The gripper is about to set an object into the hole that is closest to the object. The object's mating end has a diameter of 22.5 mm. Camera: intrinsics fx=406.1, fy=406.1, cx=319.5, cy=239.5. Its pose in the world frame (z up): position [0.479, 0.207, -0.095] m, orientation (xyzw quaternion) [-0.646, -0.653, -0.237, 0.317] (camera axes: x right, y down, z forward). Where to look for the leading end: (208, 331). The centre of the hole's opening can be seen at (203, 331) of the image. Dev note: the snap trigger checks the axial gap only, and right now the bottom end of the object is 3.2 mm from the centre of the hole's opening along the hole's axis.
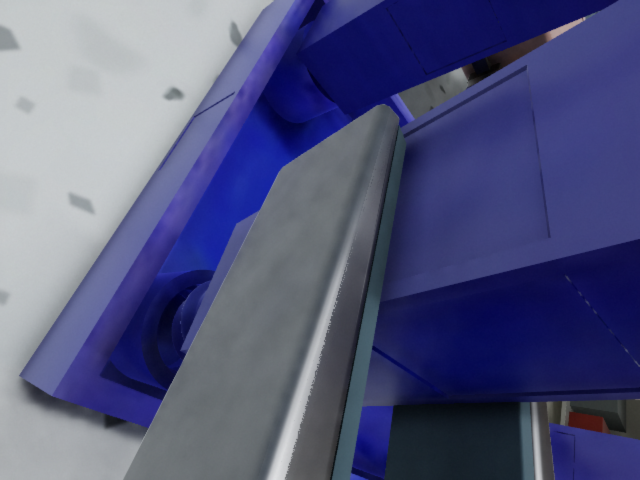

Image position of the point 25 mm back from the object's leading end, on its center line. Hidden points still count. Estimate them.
(266, 315)
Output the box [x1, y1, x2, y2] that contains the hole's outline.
[156, 283, 242, 380]
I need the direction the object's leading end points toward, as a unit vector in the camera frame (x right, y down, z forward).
[-0.69, 0.29, 0.67]
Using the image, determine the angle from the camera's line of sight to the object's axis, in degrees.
29.8
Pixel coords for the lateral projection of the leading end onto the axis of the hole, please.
(209, 331)
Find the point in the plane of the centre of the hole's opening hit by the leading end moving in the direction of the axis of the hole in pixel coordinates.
(202, 331)
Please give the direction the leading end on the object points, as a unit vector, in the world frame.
[0.20, 0.02, -0.98]
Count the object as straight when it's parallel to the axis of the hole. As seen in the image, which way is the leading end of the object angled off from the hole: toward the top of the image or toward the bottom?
bottom
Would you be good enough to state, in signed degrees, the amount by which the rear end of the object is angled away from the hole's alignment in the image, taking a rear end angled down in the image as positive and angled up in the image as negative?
-10.9°
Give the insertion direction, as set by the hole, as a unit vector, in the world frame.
[0.00, 0.00, -1.00]
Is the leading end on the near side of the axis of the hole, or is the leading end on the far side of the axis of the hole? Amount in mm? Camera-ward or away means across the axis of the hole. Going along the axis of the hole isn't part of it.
0.4 mm to the near side
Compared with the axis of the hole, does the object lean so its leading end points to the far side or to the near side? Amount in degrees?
3.4° to the far side
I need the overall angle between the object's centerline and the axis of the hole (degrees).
11.4
